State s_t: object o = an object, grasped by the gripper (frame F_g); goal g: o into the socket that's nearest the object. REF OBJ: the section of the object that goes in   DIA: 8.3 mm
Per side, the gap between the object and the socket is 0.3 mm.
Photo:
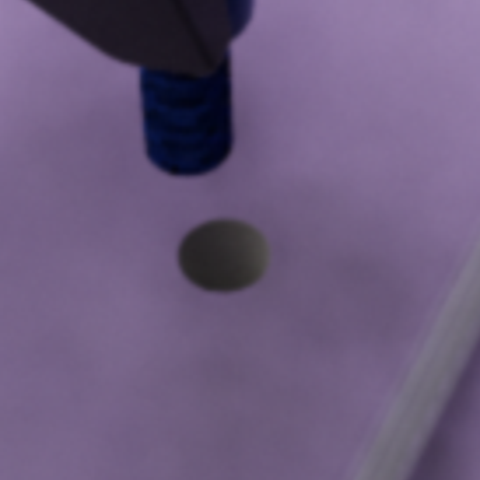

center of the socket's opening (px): (224,254)
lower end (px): (189,145)
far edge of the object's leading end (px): (187,111)
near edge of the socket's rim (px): (226,291)
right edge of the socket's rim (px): (269,252)
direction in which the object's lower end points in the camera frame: [-0.11, 0.59, 0.80]
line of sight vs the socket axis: 37 deg
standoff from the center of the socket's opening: 17 mm
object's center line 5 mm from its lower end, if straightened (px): (187,111)
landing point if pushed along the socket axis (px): (196,255)

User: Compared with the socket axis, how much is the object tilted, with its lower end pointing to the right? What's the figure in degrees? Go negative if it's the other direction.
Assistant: 0

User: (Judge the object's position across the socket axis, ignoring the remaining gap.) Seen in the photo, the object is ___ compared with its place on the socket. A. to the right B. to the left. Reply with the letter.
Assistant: B

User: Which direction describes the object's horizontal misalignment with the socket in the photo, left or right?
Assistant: Left
